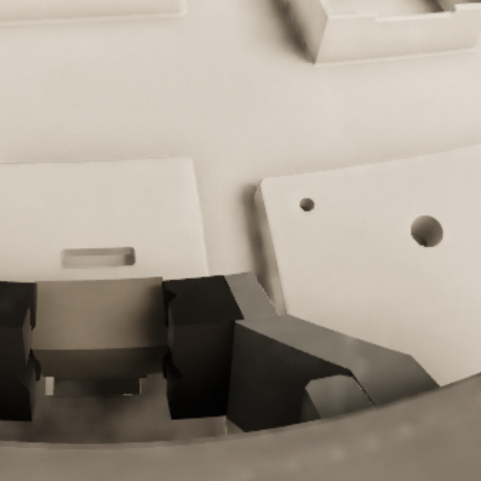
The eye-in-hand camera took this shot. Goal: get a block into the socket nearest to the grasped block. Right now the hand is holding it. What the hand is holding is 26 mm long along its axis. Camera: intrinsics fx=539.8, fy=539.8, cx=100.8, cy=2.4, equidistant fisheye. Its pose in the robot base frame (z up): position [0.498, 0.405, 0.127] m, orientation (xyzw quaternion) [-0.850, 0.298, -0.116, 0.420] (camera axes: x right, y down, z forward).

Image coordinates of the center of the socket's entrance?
(92, 372)
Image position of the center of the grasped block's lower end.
(102, 361)
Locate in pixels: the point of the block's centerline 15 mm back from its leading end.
(101, 336)
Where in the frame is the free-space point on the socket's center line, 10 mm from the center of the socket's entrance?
(89, 361)
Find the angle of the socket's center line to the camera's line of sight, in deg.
12.9
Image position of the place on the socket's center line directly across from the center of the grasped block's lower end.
(92, 369)
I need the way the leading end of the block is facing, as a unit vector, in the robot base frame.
[-0.07, -0.04, -1.00]
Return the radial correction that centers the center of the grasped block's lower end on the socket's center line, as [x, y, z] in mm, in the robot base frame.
[-2.7, -0.1, 0.0]
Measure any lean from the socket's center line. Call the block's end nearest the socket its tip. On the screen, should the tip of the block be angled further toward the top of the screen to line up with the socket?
Yes
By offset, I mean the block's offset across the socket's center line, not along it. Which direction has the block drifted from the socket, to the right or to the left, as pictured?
It has drifted to the right.
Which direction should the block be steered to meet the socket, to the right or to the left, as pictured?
It should be steered to the left.
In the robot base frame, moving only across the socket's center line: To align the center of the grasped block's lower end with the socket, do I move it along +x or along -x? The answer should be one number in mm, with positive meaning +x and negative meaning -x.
-2.7
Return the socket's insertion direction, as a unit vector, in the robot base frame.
[0.00, 0.00, -1.00]
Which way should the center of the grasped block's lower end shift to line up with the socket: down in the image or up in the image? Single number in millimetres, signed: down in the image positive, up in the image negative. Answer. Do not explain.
1.8
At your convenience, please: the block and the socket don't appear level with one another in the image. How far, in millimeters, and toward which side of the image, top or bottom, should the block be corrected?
Toward the bottom, 1.8 mm
